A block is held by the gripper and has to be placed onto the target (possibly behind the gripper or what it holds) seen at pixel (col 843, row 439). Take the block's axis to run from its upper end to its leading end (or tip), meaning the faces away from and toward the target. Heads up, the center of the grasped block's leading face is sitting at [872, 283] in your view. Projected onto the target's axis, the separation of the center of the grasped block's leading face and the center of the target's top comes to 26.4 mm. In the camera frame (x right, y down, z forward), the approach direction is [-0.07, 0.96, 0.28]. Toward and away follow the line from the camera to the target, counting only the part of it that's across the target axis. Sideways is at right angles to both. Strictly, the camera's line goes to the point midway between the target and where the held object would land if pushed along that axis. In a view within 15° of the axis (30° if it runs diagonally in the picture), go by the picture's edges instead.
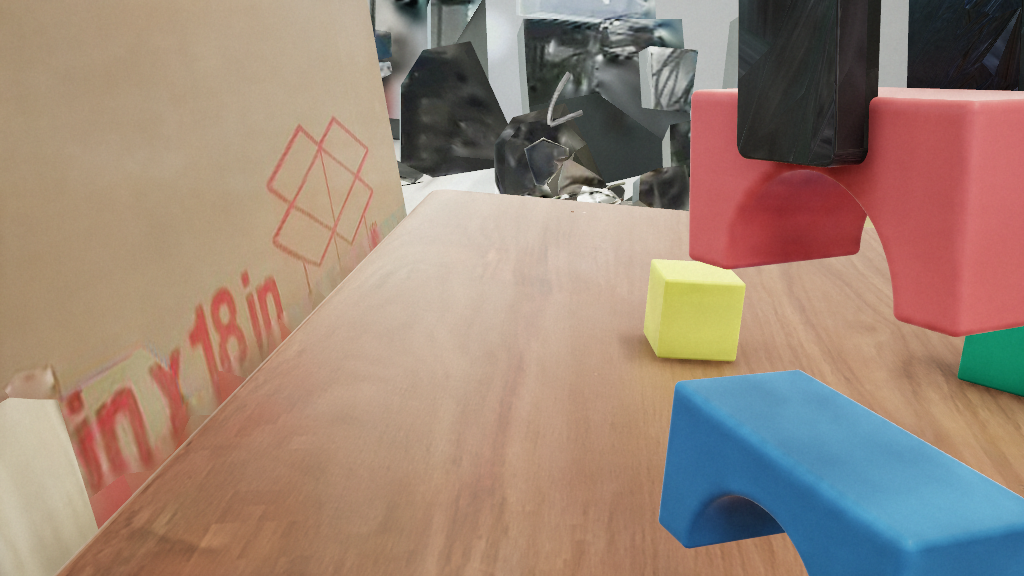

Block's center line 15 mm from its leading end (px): [878, 187]

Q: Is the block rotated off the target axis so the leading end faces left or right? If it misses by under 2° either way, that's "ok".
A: Right

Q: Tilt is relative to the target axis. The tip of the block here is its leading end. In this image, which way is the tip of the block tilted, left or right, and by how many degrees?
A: Right, 6 degrees
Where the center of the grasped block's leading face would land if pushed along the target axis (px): [845, 438]
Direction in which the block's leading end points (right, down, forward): [0.02, 0.98, 0.22]

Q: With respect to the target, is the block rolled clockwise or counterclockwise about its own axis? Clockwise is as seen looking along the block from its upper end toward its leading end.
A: Counterclockwise

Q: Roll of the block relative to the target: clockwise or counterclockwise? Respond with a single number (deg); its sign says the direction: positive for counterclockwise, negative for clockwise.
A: 2
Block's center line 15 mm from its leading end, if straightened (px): [889, 188]

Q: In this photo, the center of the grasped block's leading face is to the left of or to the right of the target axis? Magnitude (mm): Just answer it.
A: 0 mm

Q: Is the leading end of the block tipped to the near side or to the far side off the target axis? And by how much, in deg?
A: 2° to the near side

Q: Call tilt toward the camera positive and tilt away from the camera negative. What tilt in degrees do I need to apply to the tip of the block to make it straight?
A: -2°
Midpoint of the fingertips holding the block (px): [891, 159]
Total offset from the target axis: 1 mm
